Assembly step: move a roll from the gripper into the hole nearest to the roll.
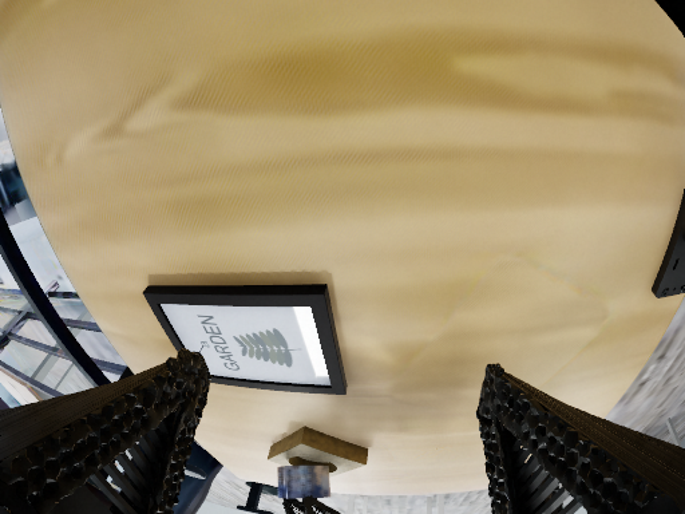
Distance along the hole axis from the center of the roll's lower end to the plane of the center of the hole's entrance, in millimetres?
Unclear from this far: probably 0 to 31 mm. A closer look would settle it.
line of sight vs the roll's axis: 86°
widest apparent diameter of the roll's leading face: 51 px
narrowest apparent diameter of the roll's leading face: 4 px
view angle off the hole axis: 72°
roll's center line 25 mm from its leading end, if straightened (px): (300, 480)
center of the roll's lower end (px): (303, 467)
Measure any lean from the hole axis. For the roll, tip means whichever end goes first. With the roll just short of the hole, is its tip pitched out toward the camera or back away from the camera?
Out toward the camera
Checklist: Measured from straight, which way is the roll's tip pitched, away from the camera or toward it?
The tip is pitched 13° toward the camera.
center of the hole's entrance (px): (312, 465)
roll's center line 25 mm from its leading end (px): (303, 481)
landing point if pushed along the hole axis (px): (304, 460)
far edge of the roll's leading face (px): (301, 469)
